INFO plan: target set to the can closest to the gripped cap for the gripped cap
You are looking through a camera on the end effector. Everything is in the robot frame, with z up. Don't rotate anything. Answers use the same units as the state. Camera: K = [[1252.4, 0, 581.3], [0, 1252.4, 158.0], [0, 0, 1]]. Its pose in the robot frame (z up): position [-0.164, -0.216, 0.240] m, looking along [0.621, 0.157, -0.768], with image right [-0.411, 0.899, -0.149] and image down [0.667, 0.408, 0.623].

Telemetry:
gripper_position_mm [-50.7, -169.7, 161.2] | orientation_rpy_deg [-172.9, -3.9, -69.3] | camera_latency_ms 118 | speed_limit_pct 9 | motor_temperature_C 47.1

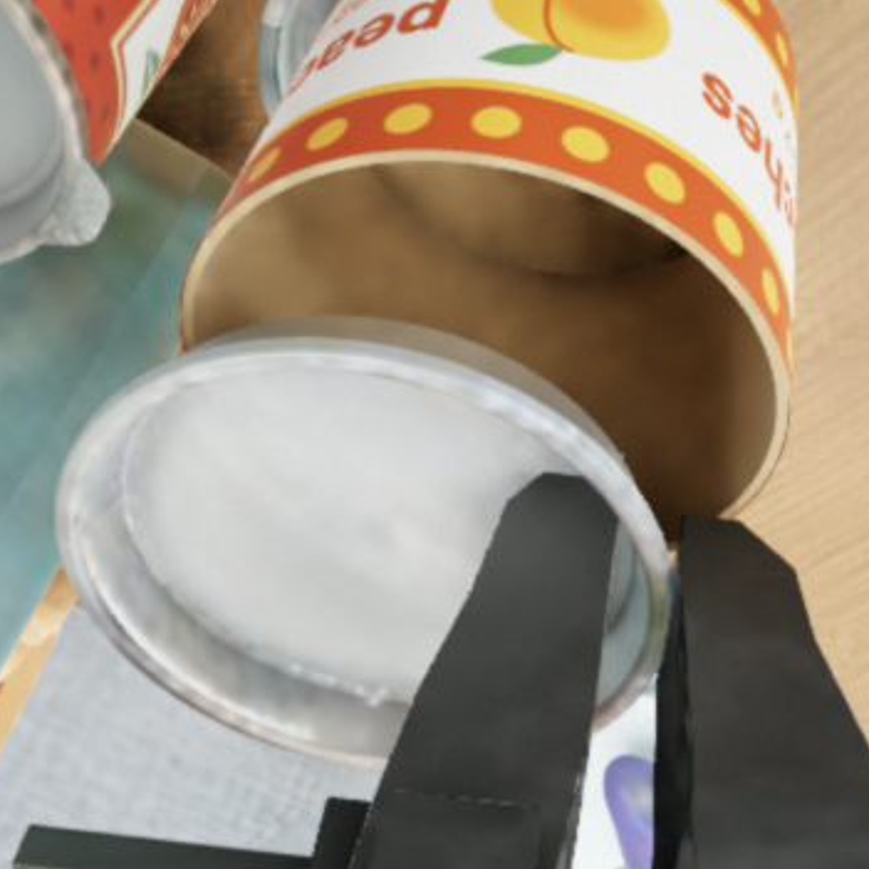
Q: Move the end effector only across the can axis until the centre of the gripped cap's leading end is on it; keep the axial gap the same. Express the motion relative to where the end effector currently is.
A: [-20.2, 2.7, 0.0]
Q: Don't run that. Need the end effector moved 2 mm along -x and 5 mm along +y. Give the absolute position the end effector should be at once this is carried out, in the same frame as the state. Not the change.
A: [-52.7, -164.7, 161.2]
